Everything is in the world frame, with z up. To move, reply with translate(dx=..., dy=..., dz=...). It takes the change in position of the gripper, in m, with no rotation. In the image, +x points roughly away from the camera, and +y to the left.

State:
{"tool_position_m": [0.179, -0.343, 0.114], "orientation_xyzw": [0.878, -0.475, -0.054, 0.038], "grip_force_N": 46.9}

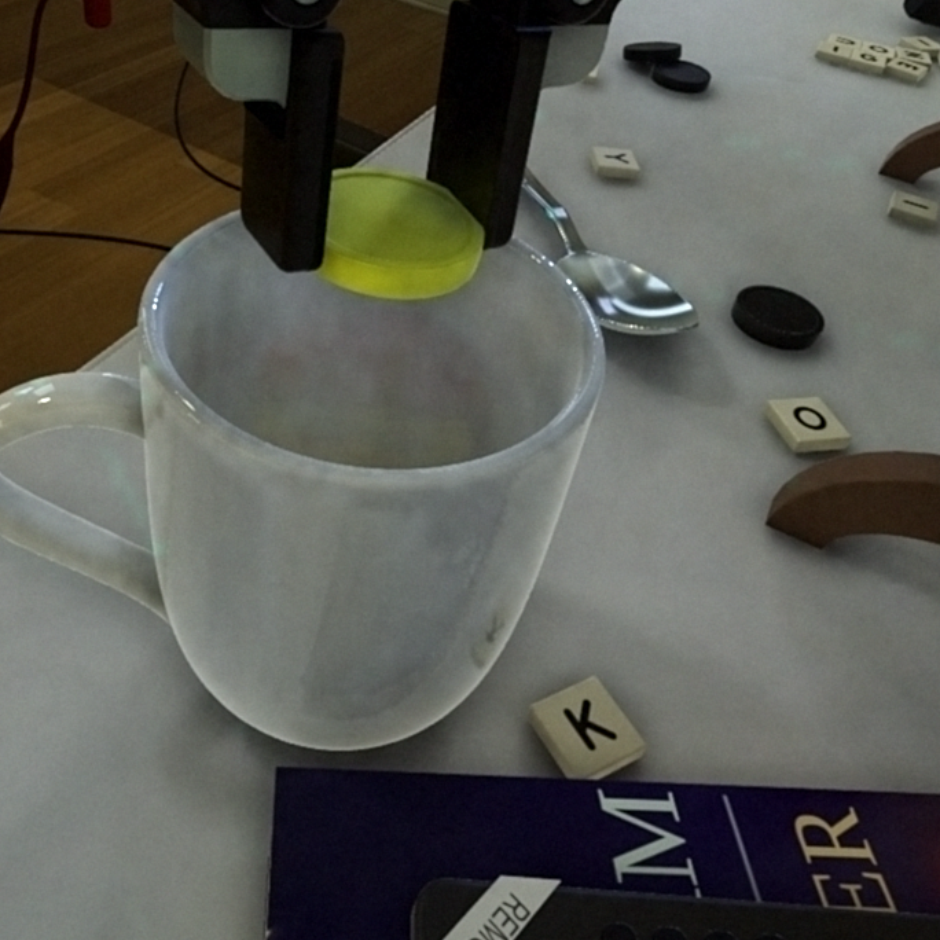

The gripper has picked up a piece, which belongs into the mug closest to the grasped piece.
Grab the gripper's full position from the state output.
[0.179, -0.343, 0.114]
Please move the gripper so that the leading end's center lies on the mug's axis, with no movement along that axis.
translate(dx=-0.001, dy=0.000, dz=0.000)
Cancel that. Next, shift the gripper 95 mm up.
translate(dx=0.000, dy=0.000, dz=0.095)
